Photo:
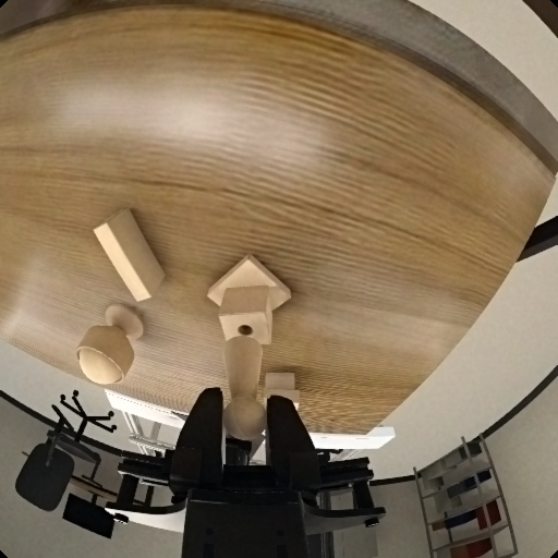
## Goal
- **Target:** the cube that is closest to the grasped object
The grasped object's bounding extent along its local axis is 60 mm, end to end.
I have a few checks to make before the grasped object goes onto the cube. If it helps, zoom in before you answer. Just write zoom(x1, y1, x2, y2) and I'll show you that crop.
zoom(160, 310, 350, 500)
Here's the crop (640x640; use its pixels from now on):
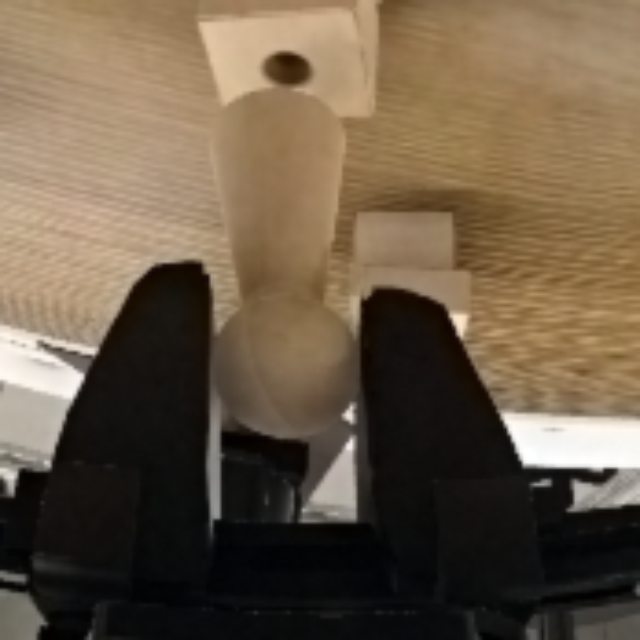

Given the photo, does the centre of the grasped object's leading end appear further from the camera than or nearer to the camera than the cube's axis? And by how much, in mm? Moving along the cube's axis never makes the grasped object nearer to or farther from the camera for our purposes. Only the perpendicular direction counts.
nearer, 0.3 mm

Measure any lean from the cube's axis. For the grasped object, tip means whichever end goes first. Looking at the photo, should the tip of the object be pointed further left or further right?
It should be pointed further right.

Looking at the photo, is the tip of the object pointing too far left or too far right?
It's pointing too far left.

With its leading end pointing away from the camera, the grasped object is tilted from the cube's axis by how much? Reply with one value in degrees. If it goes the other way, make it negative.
11

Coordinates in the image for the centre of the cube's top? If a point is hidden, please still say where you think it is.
[287, 70]

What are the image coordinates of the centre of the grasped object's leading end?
[276, 141]

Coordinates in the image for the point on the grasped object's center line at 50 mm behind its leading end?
[286, 365]

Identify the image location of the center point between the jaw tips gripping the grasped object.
[287, 317]

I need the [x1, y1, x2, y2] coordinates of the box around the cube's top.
[192, 8, 375, 123]

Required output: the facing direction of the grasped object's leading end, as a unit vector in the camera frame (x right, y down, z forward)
[-0.13, -0.40, 0.91]
